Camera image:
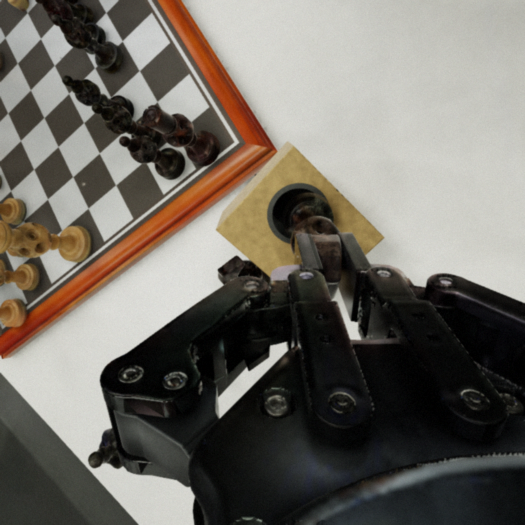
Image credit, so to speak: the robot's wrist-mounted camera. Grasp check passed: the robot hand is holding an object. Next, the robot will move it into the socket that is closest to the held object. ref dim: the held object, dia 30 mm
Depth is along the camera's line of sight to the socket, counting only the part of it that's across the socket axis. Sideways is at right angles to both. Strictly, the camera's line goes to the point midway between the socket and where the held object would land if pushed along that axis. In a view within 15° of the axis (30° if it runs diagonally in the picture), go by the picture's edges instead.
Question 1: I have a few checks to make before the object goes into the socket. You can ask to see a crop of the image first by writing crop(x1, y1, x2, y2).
crop(270, 160, 410, 300)
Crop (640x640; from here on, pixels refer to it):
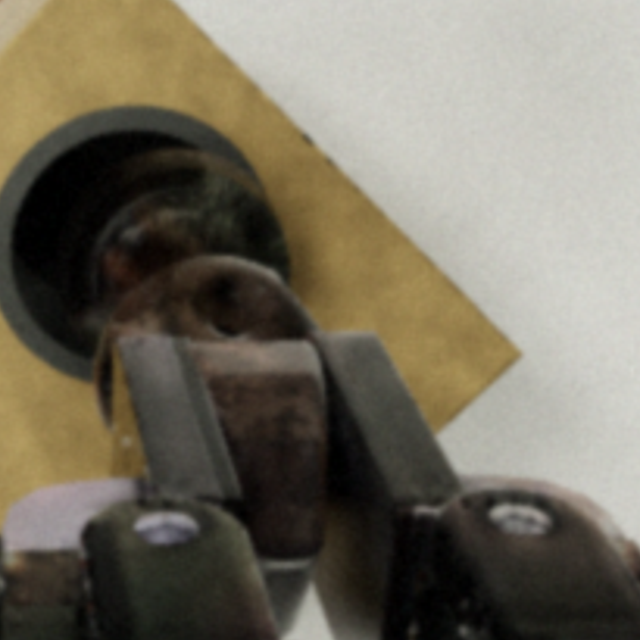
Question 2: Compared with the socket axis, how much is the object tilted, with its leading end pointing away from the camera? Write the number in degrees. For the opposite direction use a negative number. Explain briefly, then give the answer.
Leading end at (169,261)
50 mm back along its center line: (230,378)
If it were straight, that would be at (226,377)
The difference has a component of 2.8 px away from the camera
At about 9.01 px/mm, that's 2.8 / 9.01 = 0.3 mm
Its back end leans asin(0.3 / 50) = 0° that way
=> 0
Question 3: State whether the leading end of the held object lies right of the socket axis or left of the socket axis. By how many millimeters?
4.0 mm right
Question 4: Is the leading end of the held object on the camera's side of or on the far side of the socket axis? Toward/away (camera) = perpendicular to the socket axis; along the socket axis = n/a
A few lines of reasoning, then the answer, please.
Leading end at (169,261), socket at (130,250)
Gap along the axis ≈ 0.6 mm
Pushed straight in, it lands at (168,260)
Its miss has a component of 25.5 px away from the camera
Scale that way ≈ 7.37 px/mm
Offset = 25.5 / 7.37 = 3.5 mm
=> far side
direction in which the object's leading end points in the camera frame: [-0.02, -0.35, 0.94]
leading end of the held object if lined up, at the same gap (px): (131,251)
